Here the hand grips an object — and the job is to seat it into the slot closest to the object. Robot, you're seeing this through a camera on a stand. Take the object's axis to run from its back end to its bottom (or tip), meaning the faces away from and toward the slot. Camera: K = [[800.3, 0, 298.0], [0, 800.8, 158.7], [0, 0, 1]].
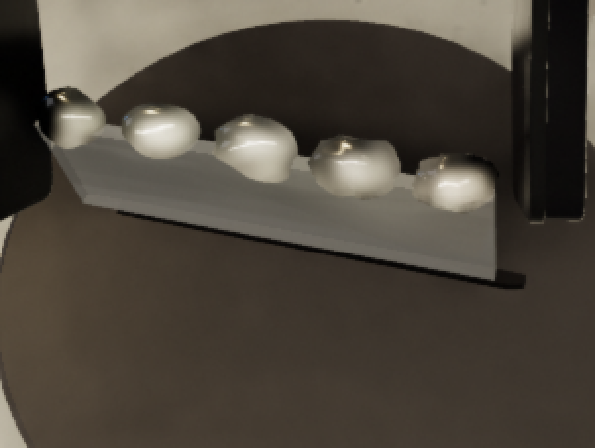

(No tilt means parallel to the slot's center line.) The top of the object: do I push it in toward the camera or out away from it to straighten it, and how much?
Out away from the camera, 8 degrees

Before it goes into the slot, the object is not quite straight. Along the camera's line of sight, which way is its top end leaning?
Toward the camera

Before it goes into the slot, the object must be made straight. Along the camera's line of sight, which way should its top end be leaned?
Away from the camera

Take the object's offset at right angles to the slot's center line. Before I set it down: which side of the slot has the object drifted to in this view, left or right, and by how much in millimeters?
Left, 5 millimeters

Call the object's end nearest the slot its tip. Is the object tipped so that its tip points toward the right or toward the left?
Its tip points toward the right.

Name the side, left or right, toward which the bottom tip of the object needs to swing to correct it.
left

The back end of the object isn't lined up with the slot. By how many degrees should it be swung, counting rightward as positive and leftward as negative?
+2°
